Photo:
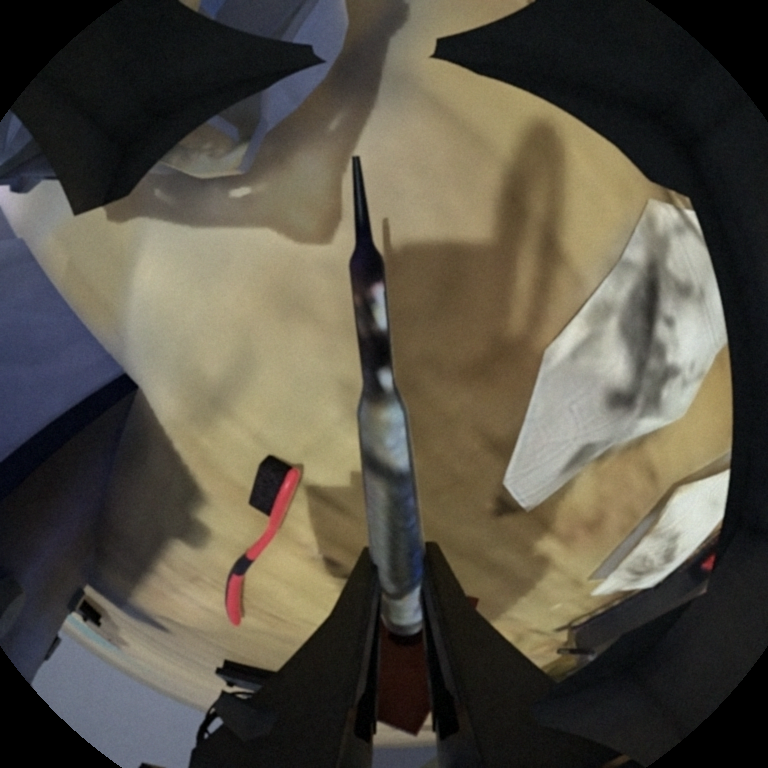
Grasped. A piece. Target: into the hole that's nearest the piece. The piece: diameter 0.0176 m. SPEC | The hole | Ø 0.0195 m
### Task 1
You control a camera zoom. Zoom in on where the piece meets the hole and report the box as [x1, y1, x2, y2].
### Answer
[310, 510, 500, 700]
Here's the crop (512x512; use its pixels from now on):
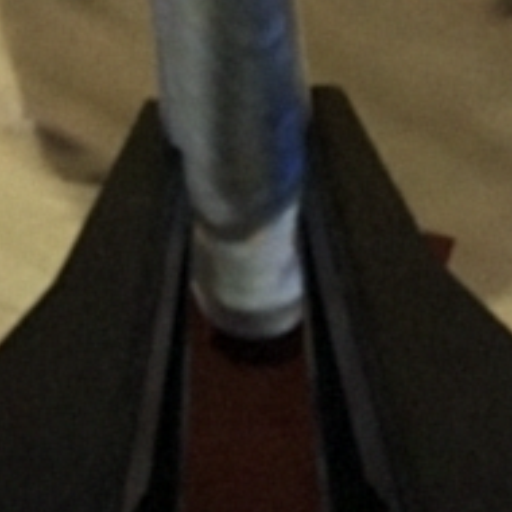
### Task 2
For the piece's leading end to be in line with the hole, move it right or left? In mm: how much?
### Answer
Right, 0.5 mm
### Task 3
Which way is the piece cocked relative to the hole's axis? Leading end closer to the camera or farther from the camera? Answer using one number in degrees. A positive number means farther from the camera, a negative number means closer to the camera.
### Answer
0
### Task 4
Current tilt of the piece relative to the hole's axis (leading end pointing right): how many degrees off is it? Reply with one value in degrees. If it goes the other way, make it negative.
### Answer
0
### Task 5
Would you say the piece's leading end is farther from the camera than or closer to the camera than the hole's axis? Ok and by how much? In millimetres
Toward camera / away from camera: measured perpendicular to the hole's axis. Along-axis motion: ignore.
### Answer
Closer, 4.5 mm
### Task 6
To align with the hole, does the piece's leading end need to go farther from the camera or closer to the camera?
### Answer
Farther
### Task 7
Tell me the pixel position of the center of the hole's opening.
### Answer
(262, 317)
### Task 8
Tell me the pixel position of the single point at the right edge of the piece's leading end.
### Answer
(313, 282)
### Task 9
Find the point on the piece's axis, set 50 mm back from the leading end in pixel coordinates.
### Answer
(233, 97)
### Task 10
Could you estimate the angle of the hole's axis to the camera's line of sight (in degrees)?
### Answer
23 deg
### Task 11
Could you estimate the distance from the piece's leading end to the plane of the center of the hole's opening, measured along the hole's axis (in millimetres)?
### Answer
22.1 mm
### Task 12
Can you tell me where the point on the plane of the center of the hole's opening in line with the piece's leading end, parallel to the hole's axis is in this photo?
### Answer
(261, 340)
